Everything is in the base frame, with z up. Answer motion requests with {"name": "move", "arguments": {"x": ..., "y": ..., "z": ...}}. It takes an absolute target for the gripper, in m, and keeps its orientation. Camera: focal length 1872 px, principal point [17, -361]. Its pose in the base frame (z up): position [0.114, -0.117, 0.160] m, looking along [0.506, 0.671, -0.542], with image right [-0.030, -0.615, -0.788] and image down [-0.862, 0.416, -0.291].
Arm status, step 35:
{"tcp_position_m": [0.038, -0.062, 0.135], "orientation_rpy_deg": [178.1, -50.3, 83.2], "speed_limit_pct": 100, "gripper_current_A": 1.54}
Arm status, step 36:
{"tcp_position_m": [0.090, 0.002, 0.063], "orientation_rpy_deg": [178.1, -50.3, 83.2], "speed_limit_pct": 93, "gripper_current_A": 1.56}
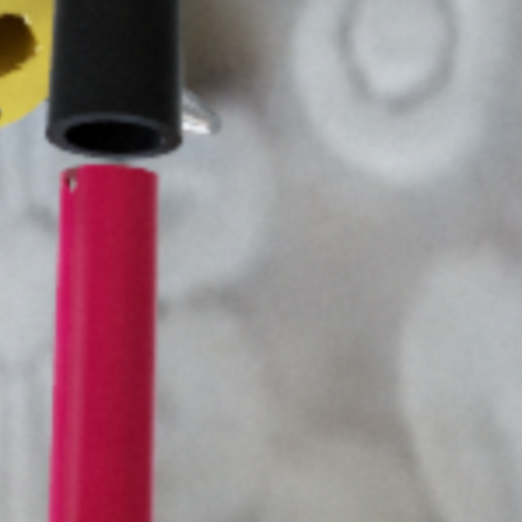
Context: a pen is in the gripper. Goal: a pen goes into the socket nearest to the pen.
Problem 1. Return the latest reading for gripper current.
1.56 A
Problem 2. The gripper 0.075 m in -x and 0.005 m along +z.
{"name": "move", "arguments": {"x": 0.015, "y": 0.002, "z": 0.068}}
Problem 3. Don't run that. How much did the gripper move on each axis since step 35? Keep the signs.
[0.052, 0.064, -0.072]
